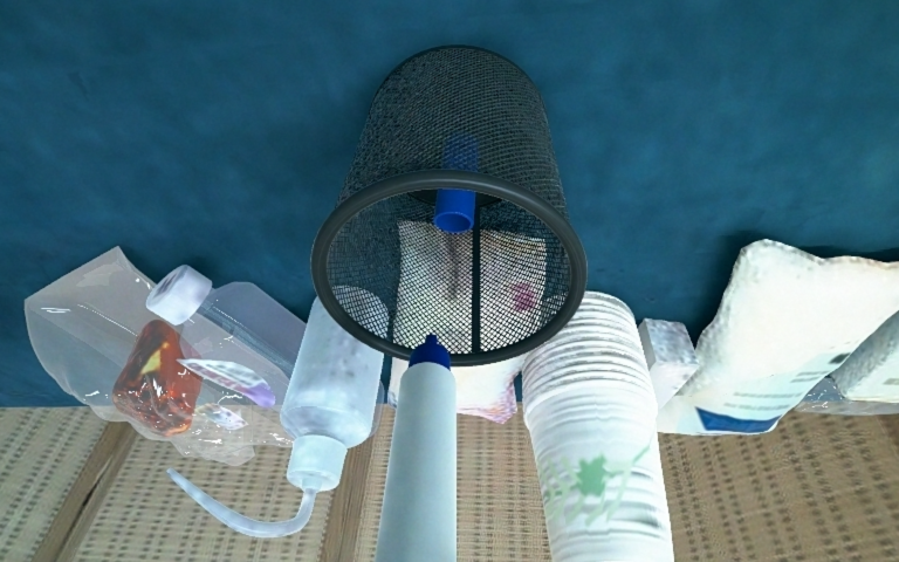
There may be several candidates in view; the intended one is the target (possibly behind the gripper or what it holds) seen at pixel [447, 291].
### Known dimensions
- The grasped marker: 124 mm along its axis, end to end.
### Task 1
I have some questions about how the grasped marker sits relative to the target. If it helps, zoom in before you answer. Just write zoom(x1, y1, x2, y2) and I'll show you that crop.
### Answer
zoom(190, 12, 740, 562)
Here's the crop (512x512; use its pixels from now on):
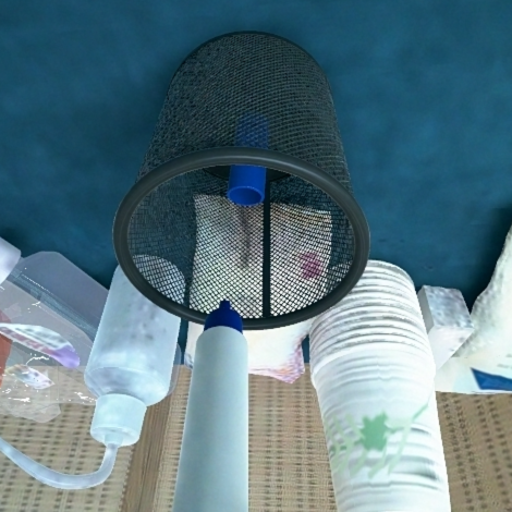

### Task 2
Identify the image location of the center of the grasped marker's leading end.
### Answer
(225, 303)

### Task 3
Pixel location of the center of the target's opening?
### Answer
(240, 260)

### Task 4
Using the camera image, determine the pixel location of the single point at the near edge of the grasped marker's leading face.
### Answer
(225, 299)

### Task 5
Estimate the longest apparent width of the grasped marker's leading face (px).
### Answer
11 px

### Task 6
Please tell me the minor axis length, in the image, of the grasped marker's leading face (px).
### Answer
9 px

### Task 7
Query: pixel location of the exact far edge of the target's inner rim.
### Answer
(234, 327)

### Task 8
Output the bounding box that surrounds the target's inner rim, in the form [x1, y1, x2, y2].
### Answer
[123, 165, 357, 327]

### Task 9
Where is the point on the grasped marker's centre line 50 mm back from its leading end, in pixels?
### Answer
(217, 411)

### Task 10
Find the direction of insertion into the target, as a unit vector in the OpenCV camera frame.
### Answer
[0.04, -0.72, 0.69]

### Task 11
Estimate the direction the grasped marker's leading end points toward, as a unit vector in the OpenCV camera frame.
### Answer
[0.01, -0.49, 0.87]

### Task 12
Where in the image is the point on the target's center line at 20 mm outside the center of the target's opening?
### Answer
(237, 305)

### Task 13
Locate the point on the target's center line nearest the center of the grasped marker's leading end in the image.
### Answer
(239, 278)

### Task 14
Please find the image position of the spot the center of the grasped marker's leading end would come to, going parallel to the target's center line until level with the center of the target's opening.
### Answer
(226, 286)

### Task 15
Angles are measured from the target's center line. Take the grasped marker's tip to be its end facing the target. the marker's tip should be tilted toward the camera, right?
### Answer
yes

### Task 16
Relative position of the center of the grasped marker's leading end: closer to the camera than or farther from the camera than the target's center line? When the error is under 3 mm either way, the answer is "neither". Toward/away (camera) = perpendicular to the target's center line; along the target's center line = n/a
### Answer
Farther

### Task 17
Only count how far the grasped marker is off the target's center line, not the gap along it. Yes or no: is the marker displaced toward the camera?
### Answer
No

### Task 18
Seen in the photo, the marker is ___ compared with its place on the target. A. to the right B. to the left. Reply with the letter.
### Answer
B
